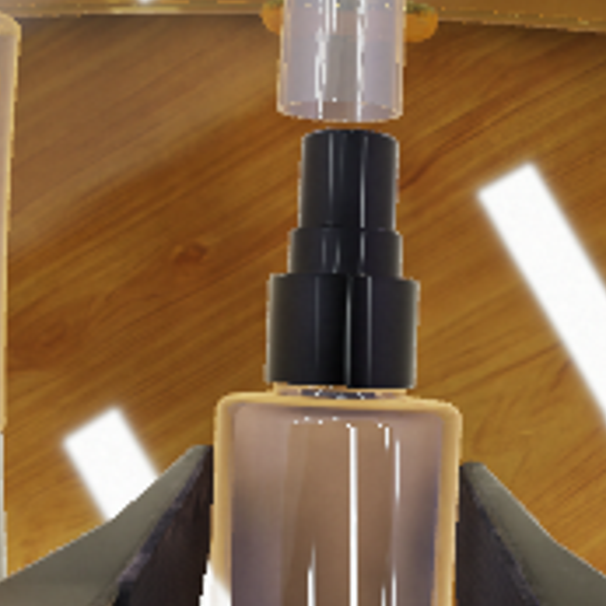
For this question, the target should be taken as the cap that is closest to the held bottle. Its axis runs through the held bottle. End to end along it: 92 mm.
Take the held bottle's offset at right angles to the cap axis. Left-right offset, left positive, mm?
-1.8 mm

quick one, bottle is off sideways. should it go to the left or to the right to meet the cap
to the left

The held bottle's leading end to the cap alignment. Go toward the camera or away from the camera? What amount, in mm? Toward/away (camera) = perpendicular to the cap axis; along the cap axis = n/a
Unclear from this view: probably between 2.0 mm toward and 12.0 mm away. I'd look again from closer, or from another side.

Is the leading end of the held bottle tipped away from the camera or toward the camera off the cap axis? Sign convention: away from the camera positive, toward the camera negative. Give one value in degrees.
+4

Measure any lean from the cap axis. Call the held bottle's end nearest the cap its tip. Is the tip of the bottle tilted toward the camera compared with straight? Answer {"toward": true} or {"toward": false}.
{"toward": false}

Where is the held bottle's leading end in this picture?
(350, 137)

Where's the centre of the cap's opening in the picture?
(339, 111)

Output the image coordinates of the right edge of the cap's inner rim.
(396, 114)

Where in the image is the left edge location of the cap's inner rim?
(282, 109)

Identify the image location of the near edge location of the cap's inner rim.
(339, 101)

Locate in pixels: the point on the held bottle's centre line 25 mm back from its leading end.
(343, 301)

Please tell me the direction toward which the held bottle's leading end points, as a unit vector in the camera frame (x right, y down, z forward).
[0.04, -1.00, 0.00]

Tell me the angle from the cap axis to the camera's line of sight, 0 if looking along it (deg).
80

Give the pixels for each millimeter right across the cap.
6.4

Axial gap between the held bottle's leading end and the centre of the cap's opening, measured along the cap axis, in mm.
4.4 mm

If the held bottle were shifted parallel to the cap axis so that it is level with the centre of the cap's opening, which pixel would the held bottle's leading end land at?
(351, 109)

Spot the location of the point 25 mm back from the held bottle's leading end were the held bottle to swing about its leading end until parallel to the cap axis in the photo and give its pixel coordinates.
(343, 301)

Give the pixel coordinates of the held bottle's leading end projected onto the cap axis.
(338, 139)
